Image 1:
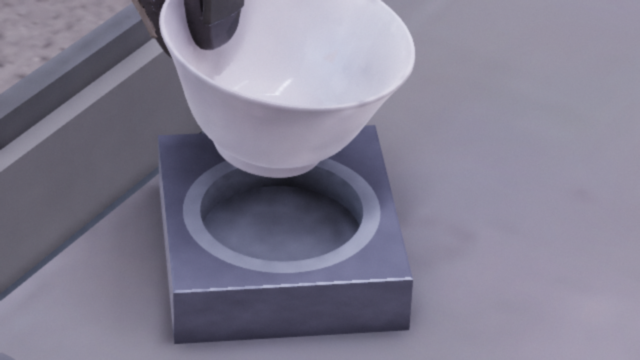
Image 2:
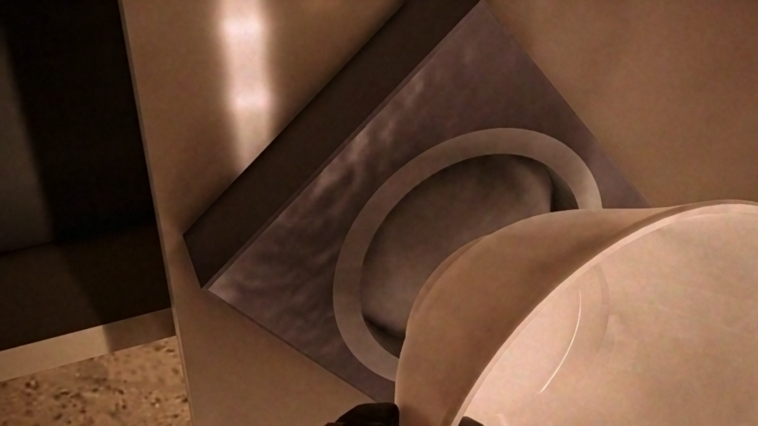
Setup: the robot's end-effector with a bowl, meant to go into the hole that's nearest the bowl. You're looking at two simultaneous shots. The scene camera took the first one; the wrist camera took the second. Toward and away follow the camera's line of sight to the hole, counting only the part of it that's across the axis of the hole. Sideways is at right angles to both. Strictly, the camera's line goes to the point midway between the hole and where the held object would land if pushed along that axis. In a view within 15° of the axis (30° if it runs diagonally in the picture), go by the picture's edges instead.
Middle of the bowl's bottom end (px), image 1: (268, 144)
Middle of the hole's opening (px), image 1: (281, 209)
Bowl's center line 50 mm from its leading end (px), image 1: (283, 62)
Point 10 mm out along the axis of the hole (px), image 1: (282, 193)
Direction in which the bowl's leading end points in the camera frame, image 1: [-0.16, 0.79, 0.59]
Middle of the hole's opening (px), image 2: (474, 266)
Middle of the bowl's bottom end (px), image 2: (486, 317)
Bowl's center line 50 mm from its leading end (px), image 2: (599, 411)
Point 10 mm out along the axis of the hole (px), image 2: (488, 282)
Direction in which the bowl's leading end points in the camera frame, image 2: [-0.46, -0.37, 0.81]
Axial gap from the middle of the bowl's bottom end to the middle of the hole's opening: 32.7 mm
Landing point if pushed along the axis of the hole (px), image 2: (440, 261)
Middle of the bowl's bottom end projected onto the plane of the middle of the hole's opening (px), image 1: (267, 195)

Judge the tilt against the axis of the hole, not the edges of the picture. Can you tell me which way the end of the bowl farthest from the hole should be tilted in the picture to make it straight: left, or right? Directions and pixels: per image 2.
Left

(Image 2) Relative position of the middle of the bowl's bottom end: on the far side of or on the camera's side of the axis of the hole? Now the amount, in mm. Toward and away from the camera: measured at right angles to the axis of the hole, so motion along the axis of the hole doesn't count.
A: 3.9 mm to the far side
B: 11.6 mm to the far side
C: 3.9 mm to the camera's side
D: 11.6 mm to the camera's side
D

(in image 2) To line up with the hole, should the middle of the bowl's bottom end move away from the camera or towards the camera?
Away

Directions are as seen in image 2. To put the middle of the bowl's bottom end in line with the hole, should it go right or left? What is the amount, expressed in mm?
Right, 7.5 mm

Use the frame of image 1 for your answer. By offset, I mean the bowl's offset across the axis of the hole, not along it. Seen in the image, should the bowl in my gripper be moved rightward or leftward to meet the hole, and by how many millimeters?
Rightward, 7.6 mm
